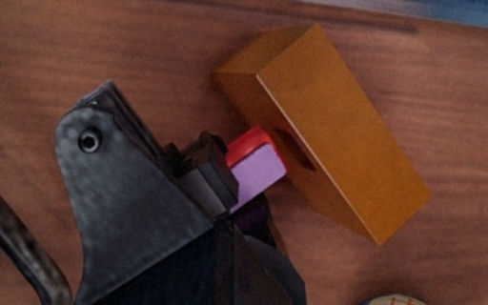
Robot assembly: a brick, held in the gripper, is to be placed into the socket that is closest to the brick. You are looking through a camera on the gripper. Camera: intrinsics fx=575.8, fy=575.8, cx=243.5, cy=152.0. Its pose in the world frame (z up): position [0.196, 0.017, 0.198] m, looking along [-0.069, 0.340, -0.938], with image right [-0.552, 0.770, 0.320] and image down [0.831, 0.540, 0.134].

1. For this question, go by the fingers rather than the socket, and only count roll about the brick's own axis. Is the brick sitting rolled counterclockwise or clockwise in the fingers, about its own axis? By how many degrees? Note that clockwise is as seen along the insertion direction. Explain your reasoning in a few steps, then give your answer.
Across its leading end, its midline runs from (263, 130) to (284, 165)
Square in the fingers, that would run from (261, 129) to (287, 167)
So it's rolled about 14° clockwise
So: clockwise, 14 degrees
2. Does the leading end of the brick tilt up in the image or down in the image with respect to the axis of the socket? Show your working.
Leading end at (274, 148)
10 mm back along its center line: (249, 166)
If it were straight, that would be at (251, 168)
The difference has a component of 2.9 px up in the image
At about 3.14 px/mm, that's 2.9 / 3.14 = 0.9 mm
Its back end leans asin(0.9 / 10) = 5° that way, so its leading end points down in the image
So: down
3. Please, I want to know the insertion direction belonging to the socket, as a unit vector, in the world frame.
[-0.96, 0.28, 0.00]
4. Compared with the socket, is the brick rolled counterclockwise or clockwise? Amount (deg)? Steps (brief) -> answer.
Across its leading end, its midline runs from (263, 130) to (284, 165)
Matched to the socket, that would run from (261, 129) to (287, 167)
So it's rolled about 14° clockwise
So: clockwise, 14 degrees
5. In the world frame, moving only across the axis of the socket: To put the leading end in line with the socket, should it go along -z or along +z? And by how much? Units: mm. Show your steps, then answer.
Move down in the image ≈ 4.6 mm, along [0.26, 0.90, 0.35]
Move farther from the camera ≈ -5.2 mm, along [0.10, 0.34, -0.94]
z: 4.6 × 0.35 + -5.2 × -0.94 = 6.5 mm
So: +z, 6.5 mm
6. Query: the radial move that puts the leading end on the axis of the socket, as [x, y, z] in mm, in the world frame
[0.7, 2.4, 6.5]
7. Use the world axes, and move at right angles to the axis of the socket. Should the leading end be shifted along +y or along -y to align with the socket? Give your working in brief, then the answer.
Move down in the image ≈ 4.6 mm, along [0.26, 0.90, 0.35]
Move farther from the camera ≈ -5.2 mm, along [0.10, 0.34, -0.94]
y: 4.6 × 0.9 + -5.2 × 0.34 = 2.4 mm
So: +y
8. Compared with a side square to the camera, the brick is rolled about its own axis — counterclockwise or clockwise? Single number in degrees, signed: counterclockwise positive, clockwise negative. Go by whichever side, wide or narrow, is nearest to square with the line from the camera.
-33
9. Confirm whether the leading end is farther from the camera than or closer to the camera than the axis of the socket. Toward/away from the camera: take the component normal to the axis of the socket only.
farther
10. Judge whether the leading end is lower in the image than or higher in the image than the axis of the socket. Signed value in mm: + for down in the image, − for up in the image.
-4.6
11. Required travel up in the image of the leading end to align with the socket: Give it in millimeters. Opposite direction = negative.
-4.6
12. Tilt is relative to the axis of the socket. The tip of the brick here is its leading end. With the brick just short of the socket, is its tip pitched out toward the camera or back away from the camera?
Out toward the camera
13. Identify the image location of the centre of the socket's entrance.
(295, 149)
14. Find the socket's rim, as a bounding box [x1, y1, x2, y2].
[272, 127, 319, 173]
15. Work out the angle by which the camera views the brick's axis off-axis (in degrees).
82 degrees
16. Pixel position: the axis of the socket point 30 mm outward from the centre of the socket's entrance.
(223, 213)
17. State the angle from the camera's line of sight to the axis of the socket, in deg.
77 degrees
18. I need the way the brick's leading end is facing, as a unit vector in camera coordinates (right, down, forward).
[0.81, -0.58, 0.08]
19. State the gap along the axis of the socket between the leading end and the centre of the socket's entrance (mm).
3.6 mm
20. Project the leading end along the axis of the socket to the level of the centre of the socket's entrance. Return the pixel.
(282, 141)
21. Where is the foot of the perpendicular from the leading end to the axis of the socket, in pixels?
(286, 157)
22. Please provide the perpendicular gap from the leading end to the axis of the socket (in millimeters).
6.9 mm
